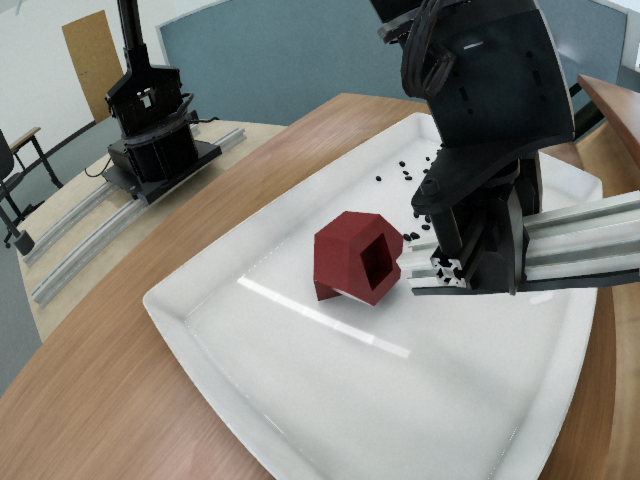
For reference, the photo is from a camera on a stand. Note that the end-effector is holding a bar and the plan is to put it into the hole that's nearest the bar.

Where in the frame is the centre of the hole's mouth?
(377, 262)
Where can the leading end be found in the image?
(413, 267)
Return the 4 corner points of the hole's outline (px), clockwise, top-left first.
(358, 255), (383, 232), (394, 268), (372, 291)
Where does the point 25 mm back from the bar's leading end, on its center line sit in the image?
(448, 263)
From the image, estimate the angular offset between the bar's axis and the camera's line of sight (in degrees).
47
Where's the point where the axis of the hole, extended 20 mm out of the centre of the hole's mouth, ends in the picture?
(403, 268)
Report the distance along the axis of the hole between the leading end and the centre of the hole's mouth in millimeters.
24.6 mm
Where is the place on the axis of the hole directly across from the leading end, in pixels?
(410, 269)
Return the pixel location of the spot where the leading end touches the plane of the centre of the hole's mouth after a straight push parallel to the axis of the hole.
(381, 260)
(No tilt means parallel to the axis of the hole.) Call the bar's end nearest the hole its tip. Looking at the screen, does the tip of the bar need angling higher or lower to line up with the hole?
Higher
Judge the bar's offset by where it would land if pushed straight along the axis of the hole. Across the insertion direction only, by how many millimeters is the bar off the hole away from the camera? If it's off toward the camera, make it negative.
+3.2 mm
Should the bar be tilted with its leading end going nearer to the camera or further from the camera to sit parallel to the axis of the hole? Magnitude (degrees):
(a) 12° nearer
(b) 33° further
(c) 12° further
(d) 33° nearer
a
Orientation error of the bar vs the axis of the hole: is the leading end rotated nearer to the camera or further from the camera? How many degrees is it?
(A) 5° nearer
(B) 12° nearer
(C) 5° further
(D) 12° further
D
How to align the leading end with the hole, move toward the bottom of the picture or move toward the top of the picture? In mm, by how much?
1.7 mm down
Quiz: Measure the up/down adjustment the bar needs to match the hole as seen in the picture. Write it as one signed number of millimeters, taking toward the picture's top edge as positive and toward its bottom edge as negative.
-1.7 mm
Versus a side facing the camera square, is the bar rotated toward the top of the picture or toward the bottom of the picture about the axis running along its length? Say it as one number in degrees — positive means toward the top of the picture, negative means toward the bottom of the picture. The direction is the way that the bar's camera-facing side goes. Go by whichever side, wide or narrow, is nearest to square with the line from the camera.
-36
